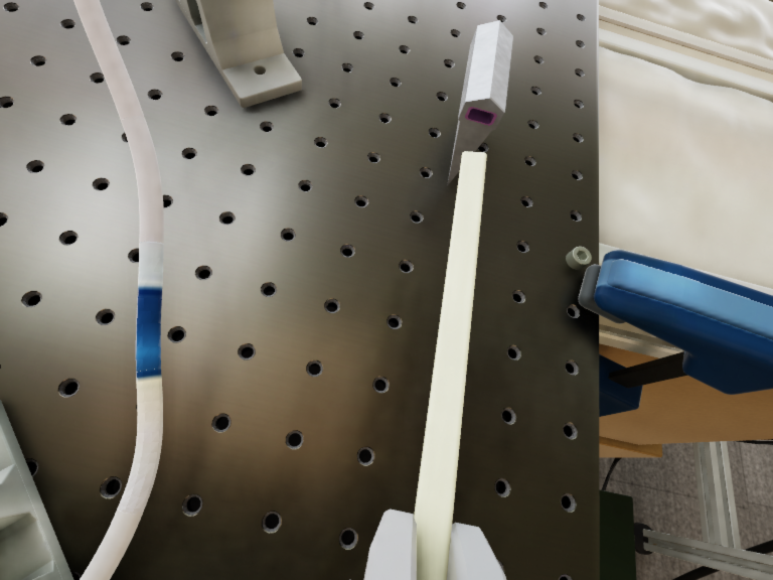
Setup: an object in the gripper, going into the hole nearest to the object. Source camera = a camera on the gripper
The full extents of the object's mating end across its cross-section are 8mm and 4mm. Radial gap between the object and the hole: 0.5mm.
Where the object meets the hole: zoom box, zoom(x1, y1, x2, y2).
zoom(350, 10, 600, 260)
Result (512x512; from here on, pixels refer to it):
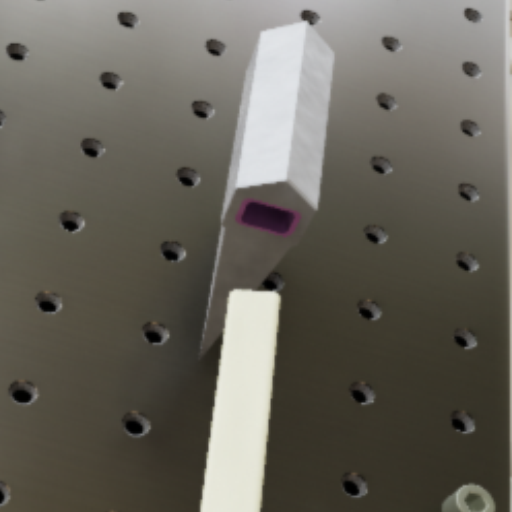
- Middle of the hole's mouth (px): (267, 217)
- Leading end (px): (254, 297)
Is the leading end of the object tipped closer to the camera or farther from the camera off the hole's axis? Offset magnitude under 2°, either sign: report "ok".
Farther
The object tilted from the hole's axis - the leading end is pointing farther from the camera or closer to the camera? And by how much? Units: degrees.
Farther, 3.8°
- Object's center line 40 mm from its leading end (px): (231, 504)
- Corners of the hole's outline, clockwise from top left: (248, 200), (296, 213), (286, 234), (239, 221)
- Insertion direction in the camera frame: [0.19, -0.90, 0.40]
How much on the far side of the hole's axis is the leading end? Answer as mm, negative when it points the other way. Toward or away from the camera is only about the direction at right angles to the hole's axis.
-8.5
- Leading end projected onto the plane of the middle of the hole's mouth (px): (271, 178)
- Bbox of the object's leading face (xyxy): [228, 287, 280, 308]
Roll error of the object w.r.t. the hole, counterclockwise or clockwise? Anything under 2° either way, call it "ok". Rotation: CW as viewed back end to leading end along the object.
Counterclockwise
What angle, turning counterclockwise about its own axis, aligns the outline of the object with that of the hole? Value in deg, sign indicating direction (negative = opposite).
-15.3
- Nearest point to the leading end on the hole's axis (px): (251, 333)
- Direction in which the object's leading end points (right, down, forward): [0.18, -0.87, 0.46]
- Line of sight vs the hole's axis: 42.5°
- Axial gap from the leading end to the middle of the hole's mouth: 27.0 mm
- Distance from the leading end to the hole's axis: 8.6 mm
